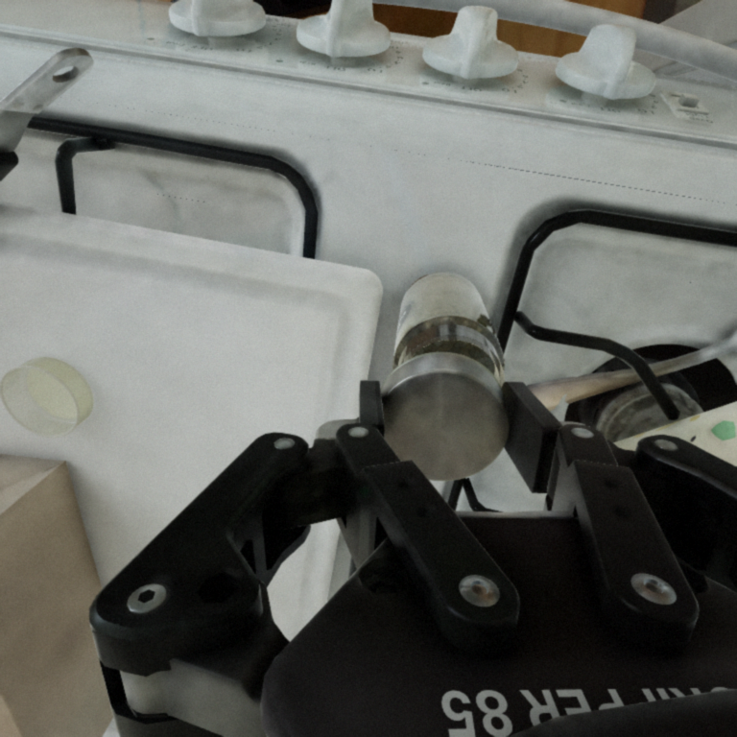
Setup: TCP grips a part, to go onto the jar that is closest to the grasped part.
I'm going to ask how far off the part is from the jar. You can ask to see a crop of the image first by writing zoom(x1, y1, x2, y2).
zoom(320, 250, 550, 480)
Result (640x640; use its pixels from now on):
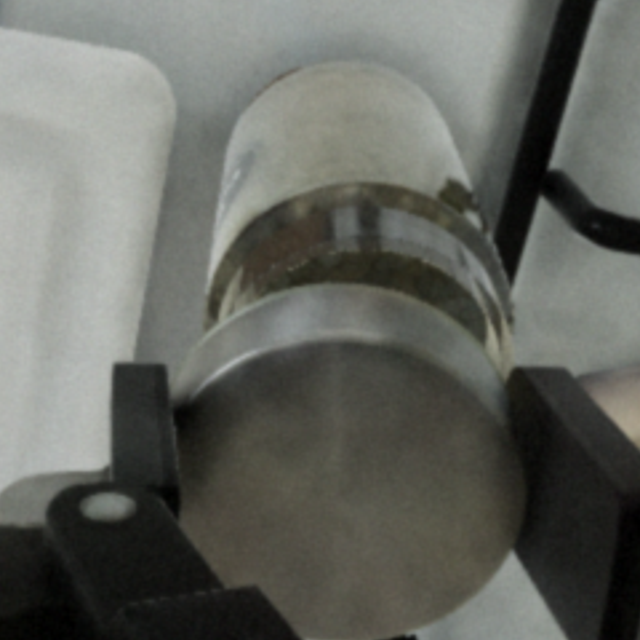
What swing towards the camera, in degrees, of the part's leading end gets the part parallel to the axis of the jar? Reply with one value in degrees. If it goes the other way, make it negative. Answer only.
-1
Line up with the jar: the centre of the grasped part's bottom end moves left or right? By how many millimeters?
Right, 4.3 mm
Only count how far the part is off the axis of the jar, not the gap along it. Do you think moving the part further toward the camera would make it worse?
No
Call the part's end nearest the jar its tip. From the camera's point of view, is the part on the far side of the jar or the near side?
The far side
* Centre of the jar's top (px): (362, 376)
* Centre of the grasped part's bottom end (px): (334, 441)
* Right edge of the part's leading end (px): (515, 428)
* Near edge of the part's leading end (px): (318, 280)
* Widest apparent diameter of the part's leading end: 355 px
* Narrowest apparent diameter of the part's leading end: 303 px
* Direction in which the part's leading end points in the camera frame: [0.12, -0.44, 0.89]
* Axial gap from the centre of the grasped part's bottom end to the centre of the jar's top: 3.7 mm
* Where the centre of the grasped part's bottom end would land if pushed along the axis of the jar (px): (333, 427)
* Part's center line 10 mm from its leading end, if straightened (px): (337, 482)
